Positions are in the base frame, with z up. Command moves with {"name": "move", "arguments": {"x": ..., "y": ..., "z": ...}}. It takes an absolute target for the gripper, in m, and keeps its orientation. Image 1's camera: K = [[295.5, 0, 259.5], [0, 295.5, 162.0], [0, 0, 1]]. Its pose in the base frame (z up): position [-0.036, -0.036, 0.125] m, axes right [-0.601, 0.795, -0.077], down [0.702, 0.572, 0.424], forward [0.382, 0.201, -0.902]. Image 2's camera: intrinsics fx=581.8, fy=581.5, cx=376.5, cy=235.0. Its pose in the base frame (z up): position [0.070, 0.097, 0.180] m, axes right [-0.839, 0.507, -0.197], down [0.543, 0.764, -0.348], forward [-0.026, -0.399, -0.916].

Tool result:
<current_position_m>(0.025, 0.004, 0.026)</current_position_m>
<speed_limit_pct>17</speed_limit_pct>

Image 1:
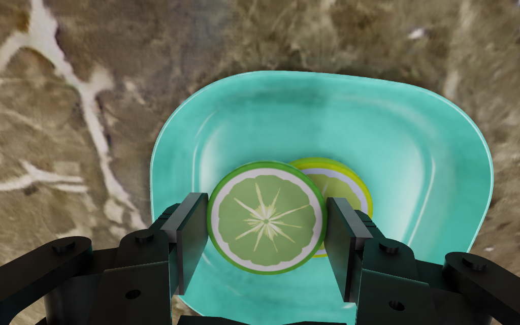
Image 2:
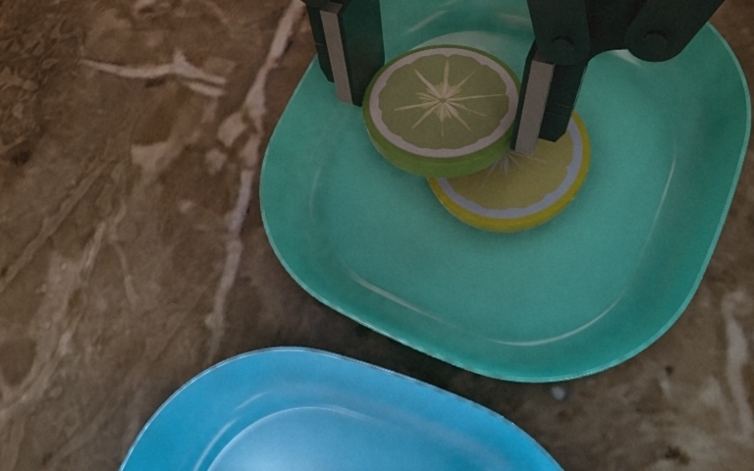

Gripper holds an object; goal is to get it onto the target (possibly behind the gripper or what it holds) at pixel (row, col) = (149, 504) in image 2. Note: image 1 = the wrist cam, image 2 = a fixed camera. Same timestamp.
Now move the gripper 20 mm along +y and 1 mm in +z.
{"name": "move", "arguments": {"x": 0.025, "y": 0.024, "z": 0.027}}
